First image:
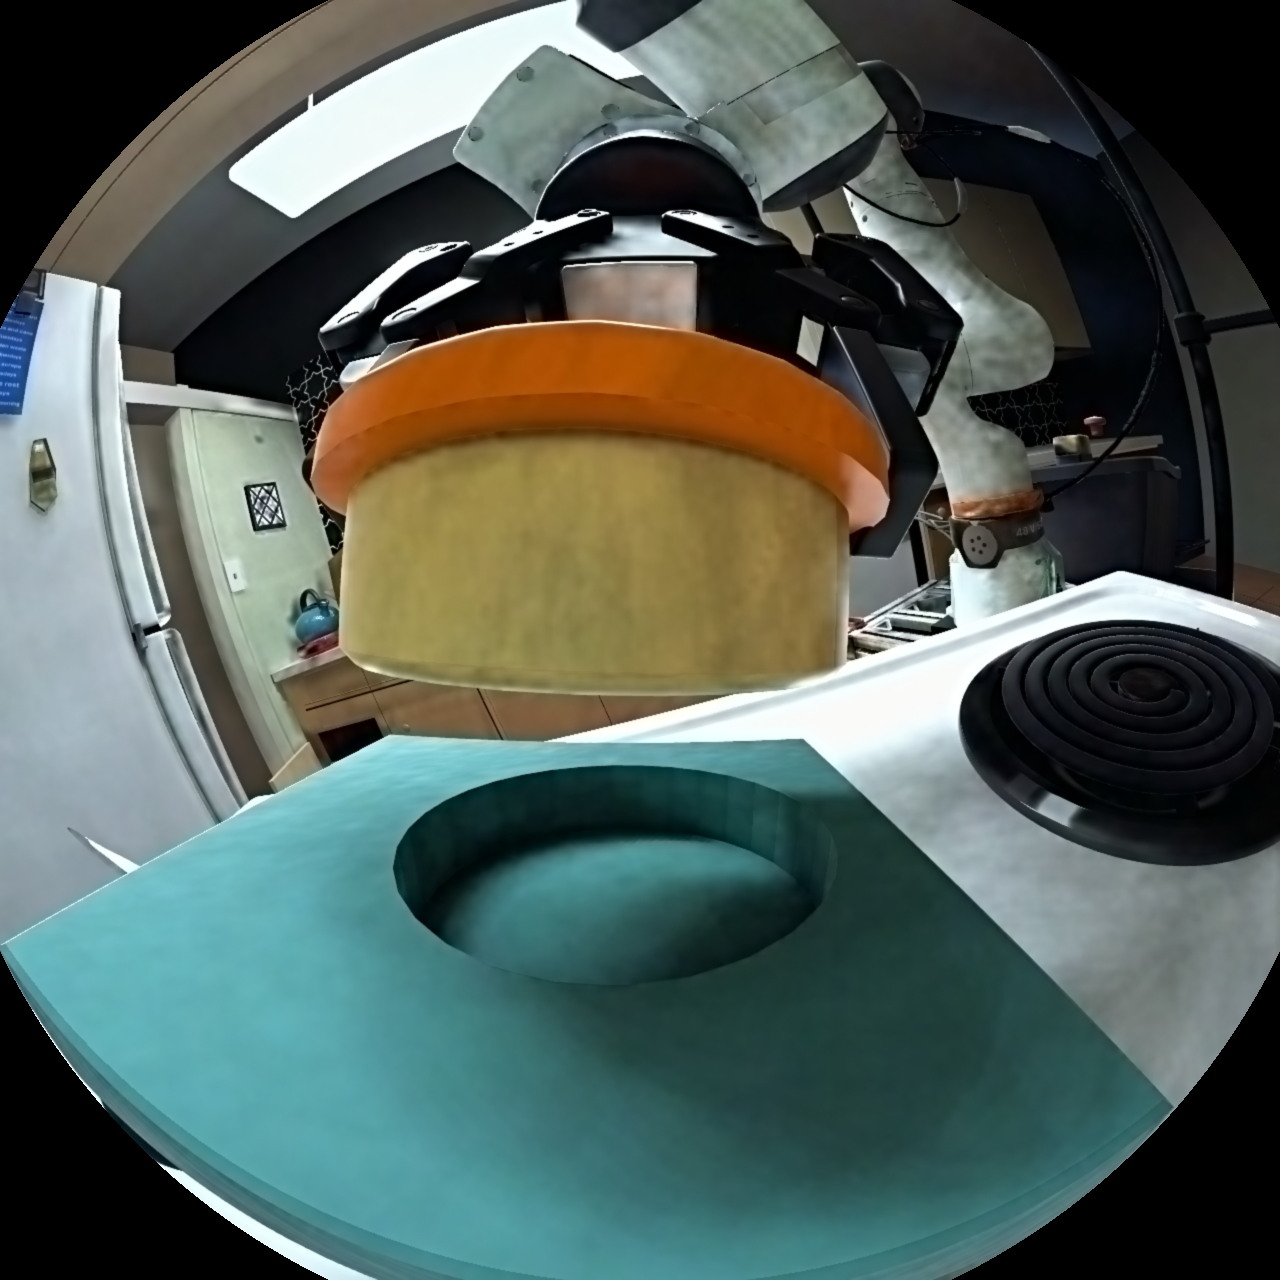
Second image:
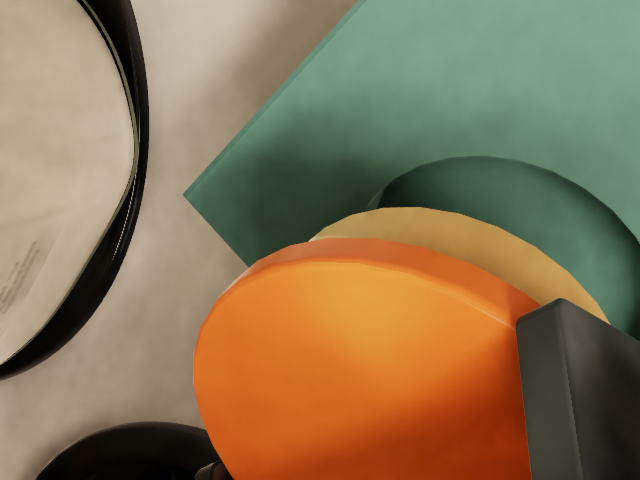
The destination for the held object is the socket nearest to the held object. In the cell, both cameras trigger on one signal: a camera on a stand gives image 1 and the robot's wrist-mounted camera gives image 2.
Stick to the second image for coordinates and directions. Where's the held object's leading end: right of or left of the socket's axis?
Left
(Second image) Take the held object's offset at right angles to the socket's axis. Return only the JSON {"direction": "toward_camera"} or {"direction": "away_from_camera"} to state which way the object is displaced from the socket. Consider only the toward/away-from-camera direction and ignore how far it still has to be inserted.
{"direction": "toward_camera"}
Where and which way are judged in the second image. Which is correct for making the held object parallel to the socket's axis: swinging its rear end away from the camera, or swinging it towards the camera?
Towards
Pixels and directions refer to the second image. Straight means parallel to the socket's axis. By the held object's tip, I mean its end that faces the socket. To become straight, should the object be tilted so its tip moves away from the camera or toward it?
It should be tilted so its tip moves away from the camera.
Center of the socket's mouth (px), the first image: [614, 834]
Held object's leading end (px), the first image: [592, 661]
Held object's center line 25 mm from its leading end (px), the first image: [600, 487]
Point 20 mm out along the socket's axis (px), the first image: [611, 716]
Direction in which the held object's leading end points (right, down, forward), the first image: [-0.04, 1.00, 0.03]
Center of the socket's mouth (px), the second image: [489, 304]
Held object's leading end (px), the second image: [441, 359]
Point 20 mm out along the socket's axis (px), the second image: [463, 355]
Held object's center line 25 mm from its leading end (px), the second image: [394, 451]
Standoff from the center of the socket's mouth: 29.0 mm
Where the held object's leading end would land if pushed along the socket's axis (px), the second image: [482, 284]
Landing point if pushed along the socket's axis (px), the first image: [599, 847]
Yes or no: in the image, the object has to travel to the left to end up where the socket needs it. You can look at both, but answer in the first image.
No
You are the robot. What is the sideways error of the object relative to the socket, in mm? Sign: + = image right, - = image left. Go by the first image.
-2.5 mm
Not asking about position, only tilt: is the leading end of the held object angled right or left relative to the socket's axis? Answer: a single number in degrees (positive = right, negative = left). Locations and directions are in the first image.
-3
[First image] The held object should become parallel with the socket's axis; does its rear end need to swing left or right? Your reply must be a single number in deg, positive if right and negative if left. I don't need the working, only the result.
-3
